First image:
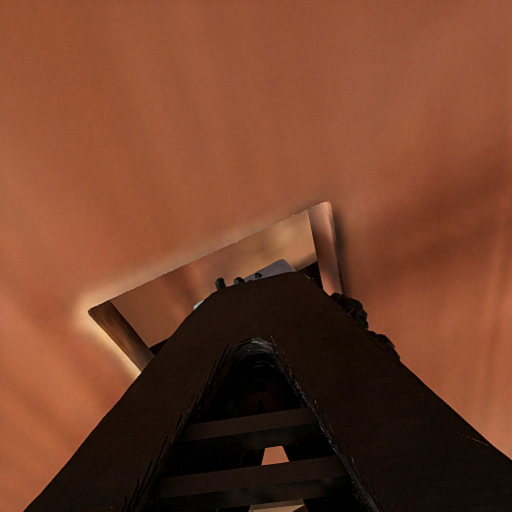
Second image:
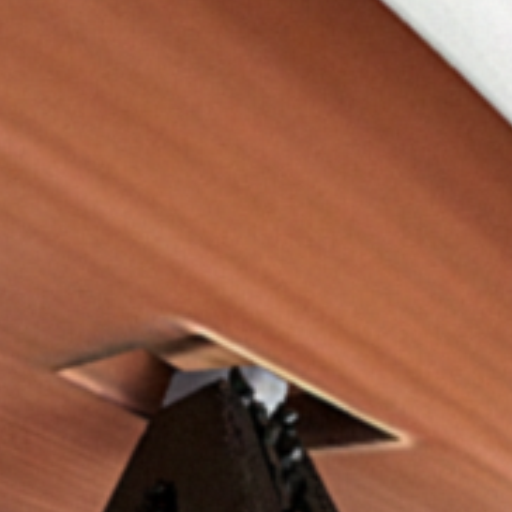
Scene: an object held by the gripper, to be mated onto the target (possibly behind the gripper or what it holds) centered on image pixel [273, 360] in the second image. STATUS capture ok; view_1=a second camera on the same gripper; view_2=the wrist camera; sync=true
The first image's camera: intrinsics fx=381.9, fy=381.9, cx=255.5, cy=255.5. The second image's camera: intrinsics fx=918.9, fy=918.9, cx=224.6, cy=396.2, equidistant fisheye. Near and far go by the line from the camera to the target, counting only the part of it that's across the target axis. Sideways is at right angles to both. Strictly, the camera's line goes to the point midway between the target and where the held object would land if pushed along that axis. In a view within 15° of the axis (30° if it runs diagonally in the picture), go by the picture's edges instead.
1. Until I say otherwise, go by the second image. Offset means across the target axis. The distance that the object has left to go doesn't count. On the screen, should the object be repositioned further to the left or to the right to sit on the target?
It should be repositioned further to the right.
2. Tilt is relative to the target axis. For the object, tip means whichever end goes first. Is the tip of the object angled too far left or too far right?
Too far right
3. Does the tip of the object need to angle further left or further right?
Further left
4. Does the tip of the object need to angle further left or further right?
Further left
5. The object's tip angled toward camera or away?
toward
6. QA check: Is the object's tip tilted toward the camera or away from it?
The tip is tilted 4° toward the camera.
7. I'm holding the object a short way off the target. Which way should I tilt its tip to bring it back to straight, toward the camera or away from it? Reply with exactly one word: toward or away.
away
